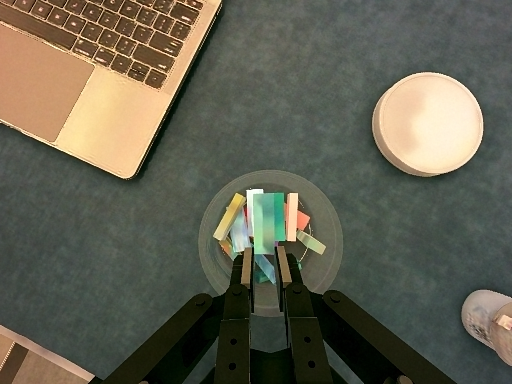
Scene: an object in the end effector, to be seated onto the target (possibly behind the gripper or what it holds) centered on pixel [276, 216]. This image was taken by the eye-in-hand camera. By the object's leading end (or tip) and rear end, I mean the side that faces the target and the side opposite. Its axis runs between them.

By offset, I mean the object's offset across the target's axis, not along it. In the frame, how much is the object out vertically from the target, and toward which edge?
3 mm, toward the bottom edge

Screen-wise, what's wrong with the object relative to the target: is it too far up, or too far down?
It's too far down on the screen.

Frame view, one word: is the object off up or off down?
down

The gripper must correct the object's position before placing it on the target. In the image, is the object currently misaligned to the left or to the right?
To the left

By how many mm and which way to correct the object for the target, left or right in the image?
12 mm right

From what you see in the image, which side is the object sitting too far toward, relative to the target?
The left
